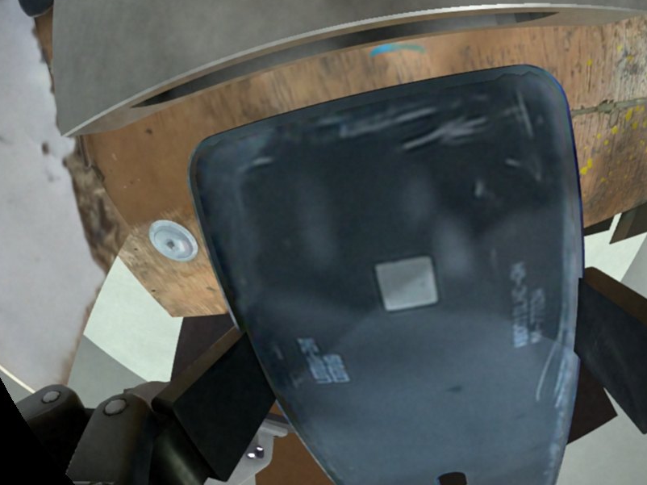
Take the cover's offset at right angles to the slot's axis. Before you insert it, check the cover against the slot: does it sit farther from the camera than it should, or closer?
Farther

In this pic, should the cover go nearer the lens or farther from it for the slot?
Nearer

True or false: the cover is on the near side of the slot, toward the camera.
False

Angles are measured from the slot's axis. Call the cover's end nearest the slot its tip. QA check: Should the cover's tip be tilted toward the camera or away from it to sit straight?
The tip should be tilted 7° toward the camera.

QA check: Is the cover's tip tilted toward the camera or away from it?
The tip is tilted 7° away from the camera.
